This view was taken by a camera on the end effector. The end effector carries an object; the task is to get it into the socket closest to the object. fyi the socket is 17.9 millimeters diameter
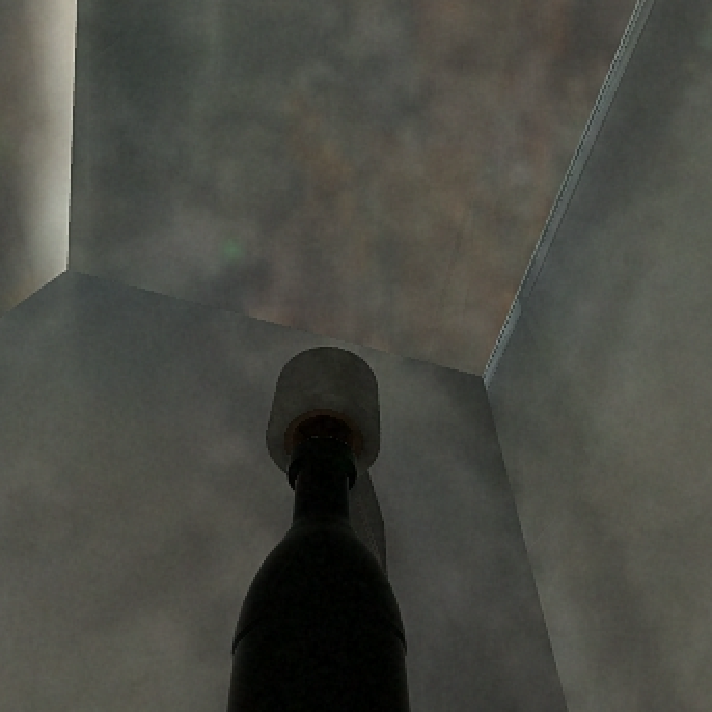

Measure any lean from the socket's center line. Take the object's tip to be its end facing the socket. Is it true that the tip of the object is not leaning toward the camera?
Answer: No

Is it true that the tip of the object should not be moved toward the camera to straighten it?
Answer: Yes

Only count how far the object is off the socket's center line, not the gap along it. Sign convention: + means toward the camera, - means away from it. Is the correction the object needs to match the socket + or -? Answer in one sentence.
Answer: The correction is -.

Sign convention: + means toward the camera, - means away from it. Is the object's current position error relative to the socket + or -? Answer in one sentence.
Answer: The error is +.

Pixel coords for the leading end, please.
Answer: [322, 459]

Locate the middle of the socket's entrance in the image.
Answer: [323, 442]

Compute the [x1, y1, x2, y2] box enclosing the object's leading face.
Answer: [288, 433, 356, 482]

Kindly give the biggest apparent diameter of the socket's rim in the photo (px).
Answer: 64

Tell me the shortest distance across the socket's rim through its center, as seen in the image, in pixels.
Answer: 52

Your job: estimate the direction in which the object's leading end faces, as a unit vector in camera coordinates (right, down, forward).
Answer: [-0.04, -0.57, 0.82]

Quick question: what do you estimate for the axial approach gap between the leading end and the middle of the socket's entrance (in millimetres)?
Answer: 15.5

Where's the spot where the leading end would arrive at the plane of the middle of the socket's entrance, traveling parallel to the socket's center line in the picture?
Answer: [325, 423]

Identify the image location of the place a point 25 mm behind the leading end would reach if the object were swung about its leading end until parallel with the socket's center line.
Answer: [316, 532]
